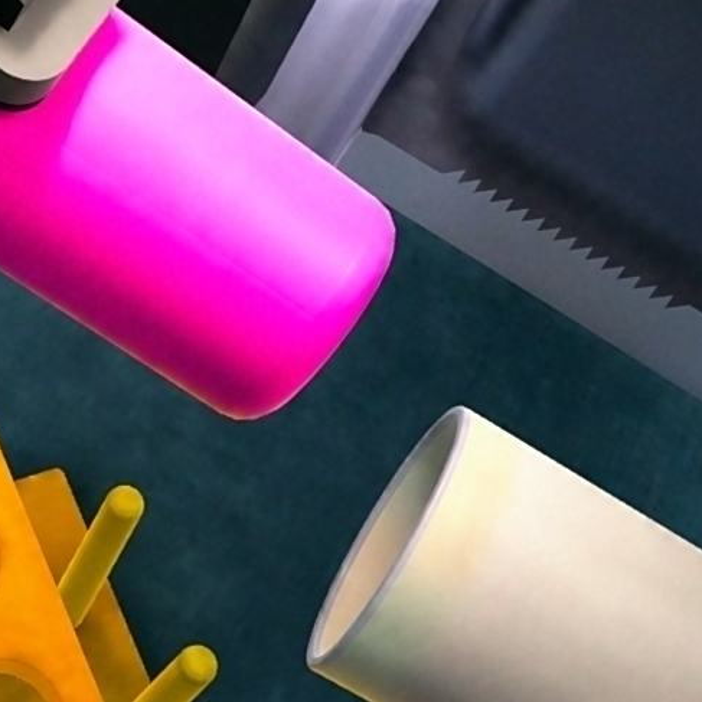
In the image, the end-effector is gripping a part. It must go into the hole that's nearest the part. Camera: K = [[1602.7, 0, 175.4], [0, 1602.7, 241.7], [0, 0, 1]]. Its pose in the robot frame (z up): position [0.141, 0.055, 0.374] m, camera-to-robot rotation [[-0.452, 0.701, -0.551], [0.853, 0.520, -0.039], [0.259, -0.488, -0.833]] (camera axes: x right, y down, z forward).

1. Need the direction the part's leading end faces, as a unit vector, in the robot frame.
[0.01, 0.99, -0.14]
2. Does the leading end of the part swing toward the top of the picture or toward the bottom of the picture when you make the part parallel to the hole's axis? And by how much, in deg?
Up, 5.0 degrees
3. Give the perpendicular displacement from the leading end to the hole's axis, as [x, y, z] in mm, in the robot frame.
[8.7, 0.1, -18.9]
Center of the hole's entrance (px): (383, 533)
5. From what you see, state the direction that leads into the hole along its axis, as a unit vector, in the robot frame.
[0.00, 1.00, 0.01]
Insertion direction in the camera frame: [0.86, 0.52, -0.04]
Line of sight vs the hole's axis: 81.0 degrees
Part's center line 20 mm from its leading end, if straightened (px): (178, 236)
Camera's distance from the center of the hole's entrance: 19.6 cm
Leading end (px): (329, 327)
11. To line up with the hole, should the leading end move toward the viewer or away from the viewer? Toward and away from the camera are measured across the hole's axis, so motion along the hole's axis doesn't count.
Away
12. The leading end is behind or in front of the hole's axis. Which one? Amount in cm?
In front, 1.18 cm
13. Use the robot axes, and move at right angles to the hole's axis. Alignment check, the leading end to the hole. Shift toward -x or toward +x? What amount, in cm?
+x, 0.87 cm
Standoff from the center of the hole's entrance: 1.89 cm
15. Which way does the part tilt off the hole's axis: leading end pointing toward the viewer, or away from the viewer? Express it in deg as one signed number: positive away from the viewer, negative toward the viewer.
7.1
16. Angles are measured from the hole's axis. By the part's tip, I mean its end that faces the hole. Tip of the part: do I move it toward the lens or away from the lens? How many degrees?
Toward the lens, 7.1°
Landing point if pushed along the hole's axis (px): (473, 414)
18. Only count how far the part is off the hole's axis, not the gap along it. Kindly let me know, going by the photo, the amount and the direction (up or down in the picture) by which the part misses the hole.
Up, 17.2 mm
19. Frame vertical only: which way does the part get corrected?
Toward the bottom
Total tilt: 8.7 degrees
